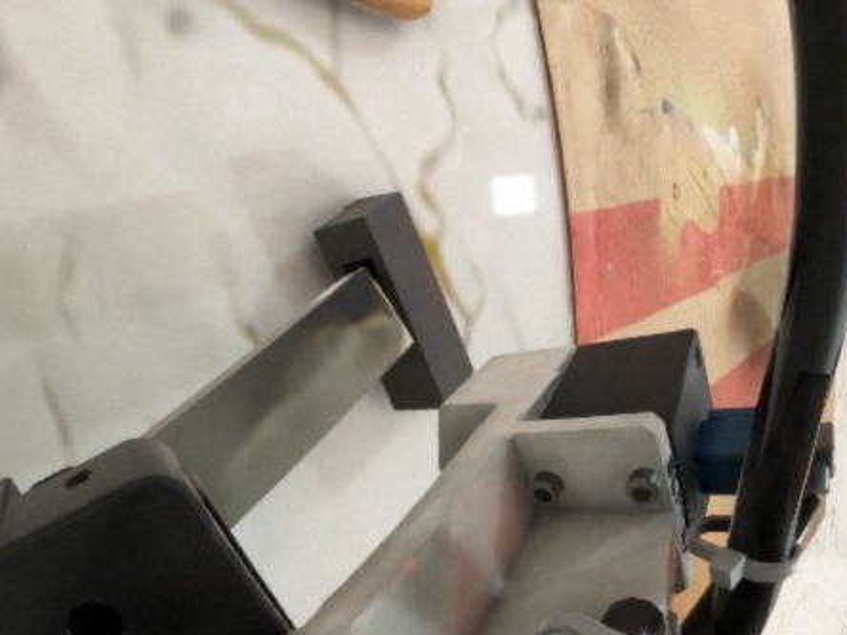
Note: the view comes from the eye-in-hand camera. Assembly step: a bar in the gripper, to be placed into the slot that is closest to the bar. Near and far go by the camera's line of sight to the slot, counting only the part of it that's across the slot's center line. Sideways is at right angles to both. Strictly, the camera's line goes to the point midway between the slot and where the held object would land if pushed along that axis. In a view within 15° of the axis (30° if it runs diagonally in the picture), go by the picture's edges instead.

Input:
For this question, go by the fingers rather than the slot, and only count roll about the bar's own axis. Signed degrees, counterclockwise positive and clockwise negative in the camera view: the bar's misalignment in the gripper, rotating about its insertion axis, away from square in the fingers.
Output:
10°
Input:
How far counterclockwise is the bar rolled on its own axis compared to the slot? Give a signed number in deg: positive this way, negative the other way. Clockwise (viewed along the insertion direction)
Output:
11
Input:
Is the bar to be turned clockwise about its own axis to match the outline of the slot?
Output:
Yes
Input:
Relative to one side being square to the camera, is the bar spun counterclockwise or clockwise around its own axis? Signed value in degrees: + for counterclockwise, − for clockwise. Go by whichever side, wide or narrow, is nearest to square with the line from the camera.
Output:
-15
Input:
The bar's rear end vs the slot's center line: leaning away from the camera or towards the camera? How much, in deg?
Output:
1° away
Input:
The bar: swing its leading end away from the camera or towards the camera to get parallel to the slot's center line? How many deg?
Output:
1° away
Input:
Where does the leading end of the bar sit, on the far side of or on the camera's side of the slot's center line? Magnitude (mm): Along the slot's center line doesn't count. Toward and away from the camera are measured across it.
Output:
11.3 mm to the camera's side
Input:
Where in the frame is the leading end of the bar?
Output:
[377, 309]
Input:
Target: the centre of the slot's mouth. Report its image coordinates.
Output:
[372, 299]
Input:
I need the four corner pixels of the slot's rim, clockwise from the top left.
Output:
[341, 264], [370, 257], [404, 334], [374, 337]
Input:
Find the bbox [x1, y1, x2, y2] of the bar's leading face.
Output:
[341, 265, 414, 350]
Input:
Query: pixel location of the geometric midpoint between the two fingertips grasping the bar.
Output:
[102, 540]
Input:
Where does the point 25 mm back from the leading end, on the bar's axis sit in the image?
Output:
[340, 343]
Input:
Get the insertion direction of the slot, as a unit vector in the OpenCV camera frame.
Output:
[0.57, -0.36, 0.74]
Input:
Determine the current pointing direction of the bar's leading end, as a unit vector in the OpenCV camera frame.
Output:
[0.58, -0.37, 0.72]
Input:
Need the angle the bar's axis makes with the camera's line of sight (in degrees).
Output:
45
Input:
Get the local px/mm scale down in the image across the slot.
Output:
2.4
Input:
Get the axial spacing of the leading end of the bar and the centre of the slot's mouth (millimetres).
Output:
14.0
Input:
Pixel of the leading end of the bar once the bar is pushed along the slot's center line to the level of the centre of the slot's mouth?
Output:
[395, 292]
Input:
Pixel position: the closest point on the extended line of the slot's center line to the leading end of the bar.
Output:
[354, 315]
